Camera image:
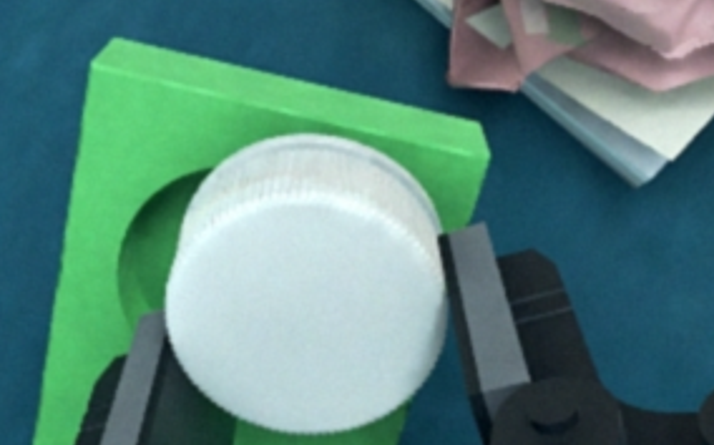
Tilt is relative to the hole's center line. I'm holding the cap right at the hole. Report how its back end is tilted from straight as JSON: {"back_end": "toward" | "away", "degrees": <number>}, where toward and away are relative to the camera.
{"back_end": "away", "degrees": 2}
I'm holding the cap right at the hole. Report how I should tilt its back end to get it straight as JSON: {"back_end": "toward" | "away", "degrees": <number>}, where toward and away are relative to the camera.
{"back_end": "toward", "degrees": 2}
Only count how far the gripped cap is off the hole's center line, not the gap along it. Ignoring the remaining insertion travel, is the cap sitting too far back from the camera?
No.
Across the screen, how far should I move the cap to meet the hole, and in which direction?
9 mm to the left
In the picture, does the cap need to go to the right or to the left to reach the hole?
It needs to go to the left.
